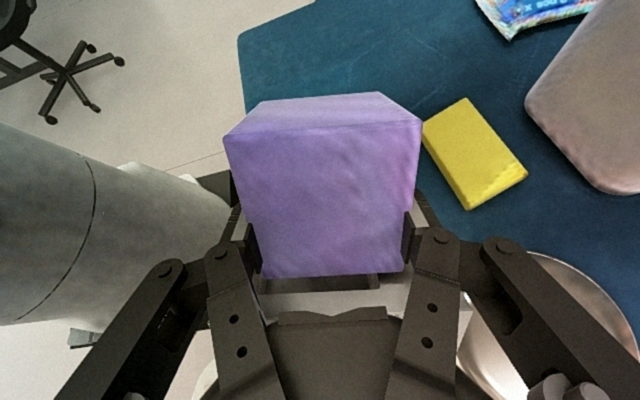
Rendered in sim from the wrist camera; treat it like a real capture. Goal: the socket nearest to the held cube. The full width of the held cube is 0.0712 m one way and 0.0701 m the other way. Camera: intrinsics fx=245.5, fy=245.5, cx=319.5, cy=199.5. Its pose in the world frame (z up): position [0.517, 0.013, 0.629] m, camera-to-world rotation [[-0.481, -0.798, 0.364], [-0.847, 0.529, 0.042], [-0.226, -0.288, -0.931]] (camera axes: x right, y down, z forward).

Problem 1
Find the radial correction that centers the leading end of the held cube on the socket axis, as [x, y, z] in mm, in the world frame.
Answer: [7.3, 8.3, -0.4]
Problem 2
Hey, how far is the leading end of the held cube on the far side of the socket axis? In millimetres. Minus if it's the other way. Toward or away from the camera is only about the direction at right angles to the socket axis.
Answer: -4.0
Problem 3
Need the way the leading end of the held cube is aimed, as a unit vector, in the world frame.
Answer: [-0.53, 0.41, -0.74]
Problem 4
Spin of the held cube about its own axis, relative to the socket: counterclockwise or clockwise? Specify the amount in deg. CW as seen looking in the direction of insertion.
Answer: Clockwise, 1 degree
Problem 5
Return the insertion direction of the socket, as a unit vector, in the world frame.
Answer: [-0.54, 0.43, -0.72]
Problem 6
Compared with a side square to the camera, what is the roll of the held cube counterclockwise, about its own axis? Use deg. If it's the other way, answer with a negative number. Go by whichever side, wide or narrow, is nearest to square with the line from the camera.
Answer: -1
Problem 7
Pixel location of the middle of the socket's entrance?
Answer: (313, 246)
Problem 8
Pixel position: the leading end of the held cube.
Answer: (329, 231)
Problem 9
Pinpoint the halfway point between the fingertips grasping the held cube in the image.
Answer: (326, 199)
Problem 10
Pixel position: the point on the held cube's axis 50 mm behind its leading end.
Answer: (323, 154)
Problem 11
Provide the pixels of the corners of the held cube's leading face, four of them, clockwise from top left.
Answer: (280, 204), (375, 198), (404, 273), (261, 281)
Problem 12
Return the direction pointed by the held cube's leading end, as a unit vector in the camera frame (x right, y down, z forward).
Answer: [0.08, 0.85, 0.52]
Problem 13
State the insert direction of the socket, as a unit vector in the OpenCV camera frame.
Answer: [0.05, 0.87, 0.50]
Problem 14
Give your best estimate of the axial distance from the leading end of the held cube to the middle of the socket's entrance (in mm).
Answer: 14.6 mm
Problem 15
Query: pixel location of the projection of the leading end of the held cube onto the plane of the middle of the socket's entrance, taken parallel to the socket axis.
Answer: (330, 249)
